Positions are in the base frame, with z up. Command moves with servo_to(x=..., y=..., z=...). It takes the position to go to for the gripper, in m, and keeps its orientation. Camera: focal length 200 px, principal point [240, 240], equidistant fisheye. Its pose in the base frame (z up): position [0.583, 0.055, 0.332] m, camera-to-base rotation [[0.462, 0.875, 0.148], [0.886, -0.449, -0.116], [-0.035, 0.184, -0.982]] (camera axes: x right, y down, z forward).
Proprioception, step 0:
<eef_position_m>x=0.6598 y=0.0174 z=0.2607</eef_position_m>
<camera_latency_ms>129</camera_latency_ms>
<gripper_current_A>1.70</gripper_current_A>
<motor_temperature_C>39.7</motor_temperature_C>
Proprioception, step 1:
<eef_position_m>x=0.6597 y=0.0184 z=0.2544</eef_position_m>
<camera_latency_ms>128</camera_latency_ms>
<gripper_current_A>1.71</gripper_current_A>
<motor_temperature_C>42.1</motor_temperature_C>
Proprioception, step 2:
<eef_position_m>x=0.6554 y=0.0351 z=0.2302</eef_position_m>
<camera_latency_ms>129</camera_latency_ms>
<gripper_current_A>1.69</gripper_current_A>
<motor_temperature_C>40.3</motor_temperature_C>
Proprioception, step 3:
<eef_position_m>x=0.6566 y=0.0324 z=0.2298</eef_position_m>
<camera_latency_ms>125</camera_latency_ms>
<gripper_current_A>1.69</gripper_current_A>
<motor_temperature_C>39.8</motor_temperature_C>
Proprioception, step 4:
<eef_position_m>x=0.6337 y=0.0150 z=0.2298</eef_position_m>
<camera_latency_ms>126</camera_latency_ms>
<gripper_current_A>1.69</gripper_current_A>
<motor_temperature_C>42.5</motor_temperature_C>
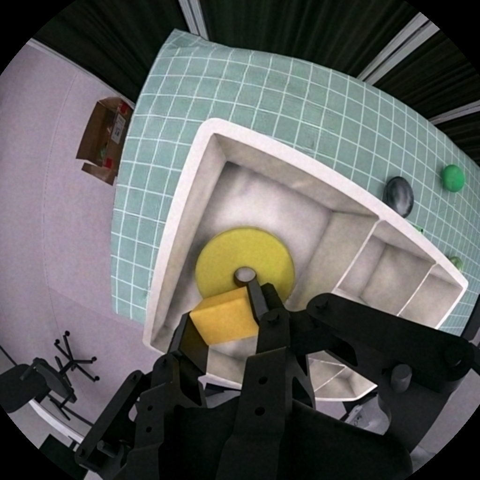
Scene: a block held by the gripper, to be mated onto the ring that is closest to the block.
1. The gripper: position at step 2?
x=0.6554 y=0.0351 z=0.2302
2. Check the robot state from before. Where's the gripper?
x=0.6337 y=0.0150 z=0.2298
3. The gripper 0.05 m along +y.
servo_to(x=0.6337, y=0.0650, z=0.2298)
